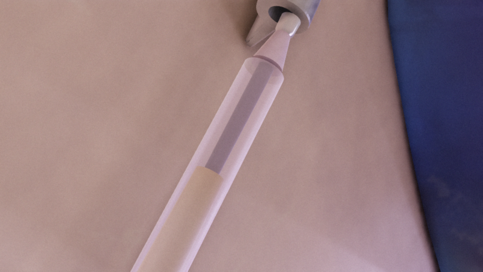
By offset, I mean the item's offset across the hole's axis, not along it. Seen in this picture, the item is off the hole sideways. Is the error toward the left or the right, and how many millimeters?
Toward the right, 2 mm

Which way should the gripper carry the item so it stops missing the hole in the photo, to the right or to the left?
It should carry it to the left.

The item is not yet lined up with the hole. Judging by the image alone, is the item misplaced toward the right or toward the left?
Toward the right

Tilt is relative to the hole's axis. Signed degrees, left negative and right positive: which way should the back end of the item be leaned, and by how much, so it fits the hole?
+2°

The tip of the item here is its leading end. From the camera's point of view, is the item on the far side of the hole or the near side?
The near side

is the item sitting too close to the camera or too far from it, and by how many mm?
too close to the camera, 2 mm
